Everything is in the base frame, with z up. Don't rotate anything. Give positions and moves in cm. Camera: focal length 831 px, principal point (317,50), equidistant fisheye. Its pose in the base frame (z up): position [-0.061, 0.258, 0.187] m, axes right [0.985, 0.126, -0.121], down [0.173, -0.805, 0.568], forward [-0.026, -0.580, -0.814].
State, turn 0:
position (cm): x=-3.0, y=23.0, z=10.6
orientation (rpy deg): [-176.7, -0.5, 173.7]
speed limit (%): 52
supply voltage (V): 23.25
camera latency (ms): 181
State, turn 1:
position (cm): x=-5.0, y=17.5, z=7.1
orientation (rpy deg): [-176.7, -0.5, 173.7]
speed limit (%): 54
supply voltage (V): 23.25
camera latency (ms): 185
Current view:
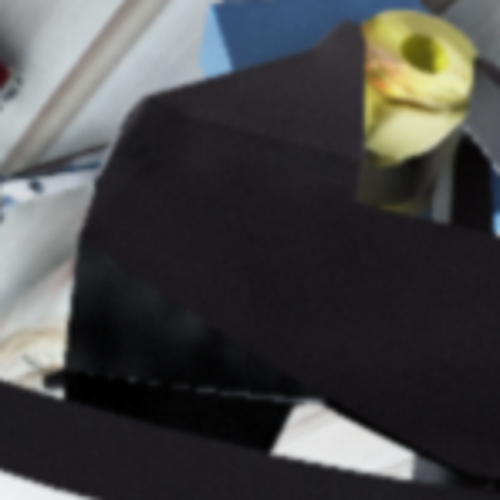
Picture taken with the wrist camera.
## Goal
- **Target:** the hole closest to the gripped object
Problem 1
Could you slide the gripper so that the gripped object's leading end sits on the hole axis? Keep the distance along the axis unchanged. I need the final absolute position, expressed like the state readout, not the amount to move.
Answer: x=-5.0, y=17.5, z=7.1
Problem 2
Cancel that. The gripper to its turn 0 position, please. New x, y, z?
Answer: x=-3.0, y=23.0, z=10.6
